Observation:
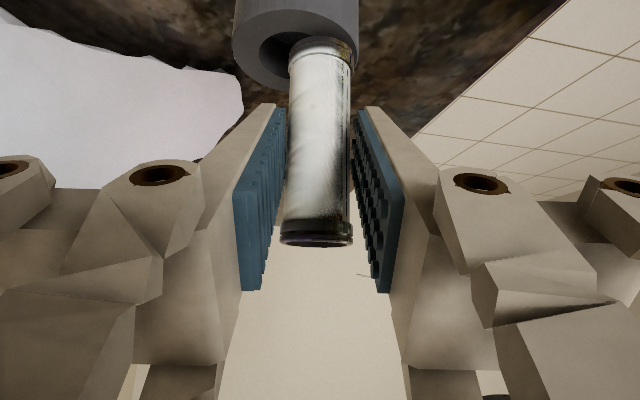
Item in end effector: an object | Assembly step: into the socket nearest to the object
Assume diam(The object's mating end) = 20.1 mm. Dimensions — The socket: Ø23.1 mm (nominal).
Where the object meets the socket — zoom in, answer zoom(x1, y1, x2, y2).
zoom(110, 0, 490, 380)
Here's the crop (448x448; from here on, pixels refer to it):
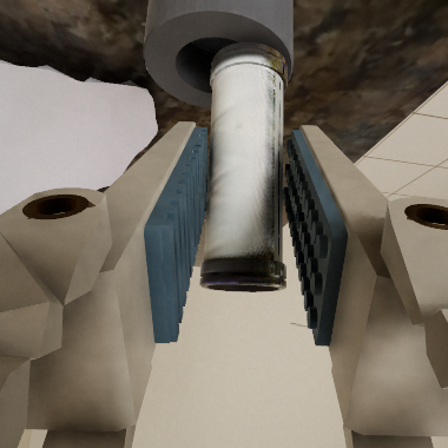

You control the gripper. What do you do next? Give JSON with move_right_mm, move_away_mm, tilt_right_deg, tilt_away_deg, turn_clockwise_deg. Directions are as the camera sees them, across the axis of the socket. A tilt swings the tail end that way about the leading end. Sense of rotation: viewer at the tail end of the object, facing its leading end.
{"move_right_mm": -8.1, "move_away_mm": 1.9, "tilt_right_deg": -1, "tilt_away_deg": -2, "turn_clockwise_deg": 0}
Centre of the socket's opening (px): [218, 68]
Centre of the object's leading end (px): [249, 67]
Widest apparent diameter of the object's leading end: 76 px
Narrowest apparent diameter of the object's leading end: 48 px
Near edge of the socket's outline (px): [218, 37]
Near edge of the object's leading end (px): [251, 40]
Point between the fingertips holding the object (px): [246, 168]
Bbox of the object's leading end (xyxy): [211, 40, 287, 89]
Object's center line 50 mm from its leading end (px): [244, 252]
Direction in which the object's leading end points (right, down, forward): [0.02, -0.97, 0.23]
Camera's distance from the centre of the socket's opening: 11.8 cm
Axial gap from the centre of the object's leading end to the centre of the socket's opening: 0.3 mm
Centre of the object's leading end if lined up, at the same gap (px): [218, 69]
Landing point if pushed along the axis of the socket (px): [249, 66]
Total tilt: 2 deg
